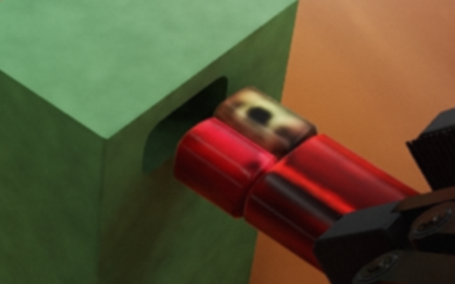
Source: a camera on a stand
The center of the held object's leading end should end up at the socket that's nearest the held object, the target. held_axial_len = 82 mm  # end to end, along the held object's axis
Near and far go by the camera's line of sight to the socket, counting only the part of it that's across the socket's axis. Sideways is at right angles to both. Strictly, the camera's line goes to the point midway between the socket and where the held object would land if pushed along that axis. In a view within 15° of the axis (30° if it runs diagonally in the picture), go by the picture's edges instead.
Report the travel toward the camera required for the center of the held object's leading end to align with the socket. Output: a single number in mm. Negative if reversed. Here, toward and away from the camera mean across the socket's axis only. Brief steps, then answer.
Leading end at [208, 126], socket at [186, 123]
Gap along the axis ≈ 2.2 mm
Pushed straight in, it lands at [198, 119]
Its miss has a component of 8.5 px away from the camera
Scale that way ≈ 2.45 px/mm
Offset = 8.5 / 2.45 = 3.5 mm
Answer: 3.5
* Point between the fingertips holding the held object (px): [386, 223]
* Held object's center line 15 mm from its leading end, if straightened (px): [277, 169]
